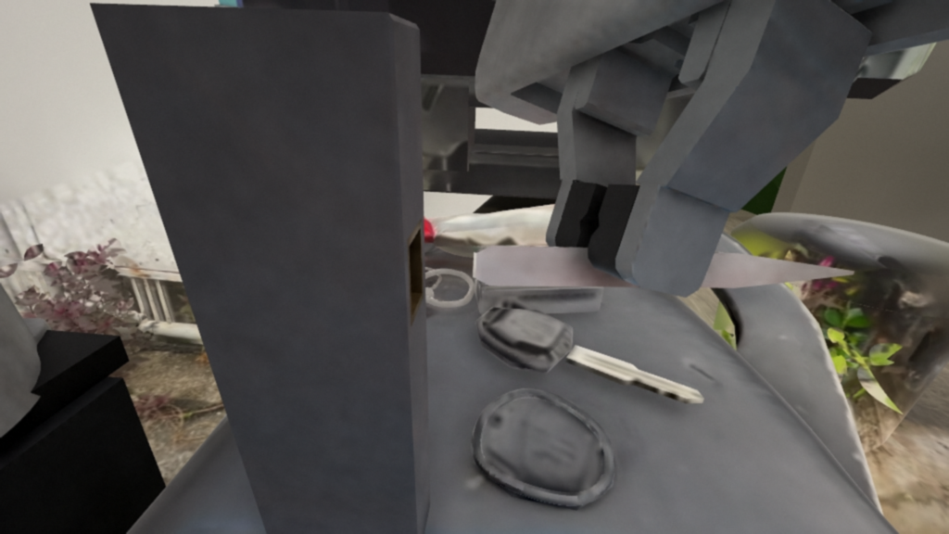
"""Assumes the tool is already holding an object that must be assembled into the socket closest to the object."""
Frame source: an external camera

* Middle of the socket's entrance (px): [416, 272]
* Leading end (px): [474, 265]
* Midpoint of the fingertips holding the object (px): [606, 276]
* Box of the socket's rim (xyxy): [409, 227, 422, 317]
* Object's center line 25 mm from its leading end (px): [583, 267]
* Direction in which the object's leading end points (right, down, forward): [-0.95, -0.01, -0.32]
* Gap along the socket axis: 10 mm
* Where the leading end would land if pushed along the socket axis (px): [424, 261]
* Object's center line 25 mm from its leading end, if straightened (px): [602, 274]
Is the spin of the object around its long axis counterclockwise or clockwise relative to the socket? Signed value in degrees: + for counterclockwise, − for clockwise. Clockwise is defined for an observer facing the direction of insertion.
-21
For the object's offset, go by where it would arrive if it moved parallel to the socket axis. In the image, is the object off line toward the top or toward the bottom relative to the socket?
Toward the top
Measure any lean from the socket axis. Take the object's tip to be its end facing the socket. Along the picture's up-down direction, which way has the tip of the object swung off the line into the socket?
Downward
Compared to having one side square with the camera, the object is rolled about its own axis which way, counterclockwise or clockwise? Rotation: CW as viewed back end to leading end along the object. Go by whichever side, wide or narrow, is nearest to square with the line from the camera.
Counterclockwise
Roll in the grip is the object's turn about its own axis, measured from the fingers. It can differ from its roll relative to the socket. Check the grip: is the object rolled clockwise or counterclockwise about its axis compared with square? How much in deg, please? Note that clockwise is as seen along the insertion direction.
7° clockwise
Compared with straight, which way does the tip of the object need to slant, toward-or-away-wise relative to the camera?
Away from the camera
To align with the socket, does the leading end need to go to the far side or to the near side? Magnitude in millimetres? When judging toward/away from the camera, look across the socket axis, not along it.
7 mm to the near side
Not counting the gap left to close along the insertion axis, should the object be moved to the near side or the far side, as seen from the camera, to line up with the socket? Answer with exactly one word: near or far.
near
